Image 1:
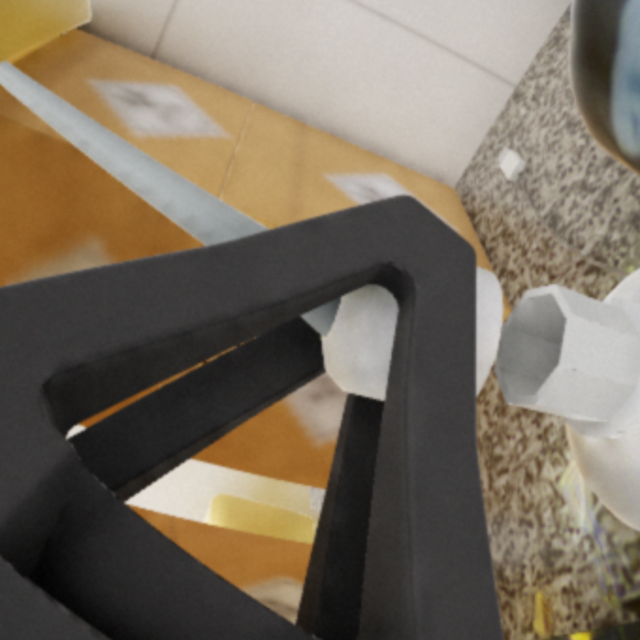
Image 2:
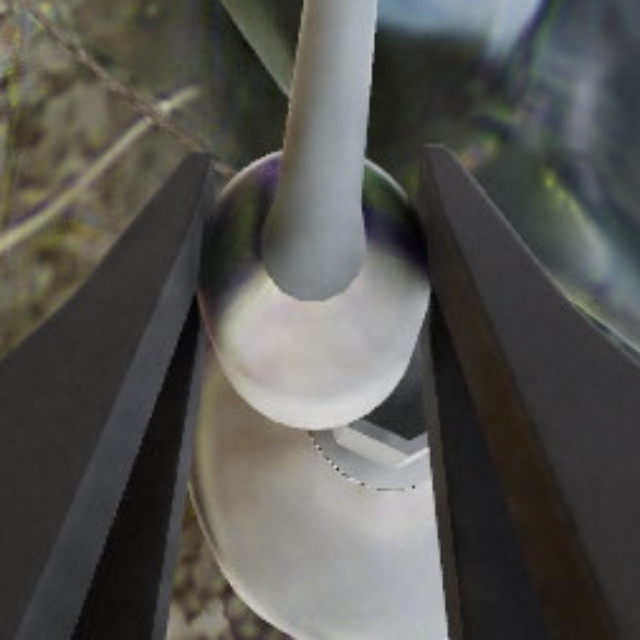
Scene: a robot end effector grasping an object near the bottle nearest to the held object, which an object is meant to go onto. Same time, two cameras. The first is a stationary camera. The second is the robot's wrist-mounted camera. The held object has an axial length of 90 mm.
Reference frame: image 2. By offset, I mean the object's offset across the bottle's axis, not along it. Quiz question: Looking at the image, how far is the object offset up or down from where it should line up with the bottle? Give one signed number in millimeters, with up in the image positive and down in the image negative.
+4.5 mm

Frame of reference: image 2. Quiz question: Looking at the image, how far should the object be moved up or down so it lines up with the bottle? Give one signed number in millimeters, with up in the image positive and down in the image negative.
-4.5 mm

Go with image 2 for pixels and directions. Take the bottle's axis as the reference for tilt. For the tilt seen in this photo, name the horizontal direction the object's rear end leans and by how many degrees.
Left, 3.9°

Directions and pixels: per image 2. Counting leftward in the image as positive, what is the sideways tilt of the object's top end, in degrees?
3.9°

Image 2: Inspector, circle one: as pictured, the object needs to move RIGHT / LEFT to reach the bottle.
Right

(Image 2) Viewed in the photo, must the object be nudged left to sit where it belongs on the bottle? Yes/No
No
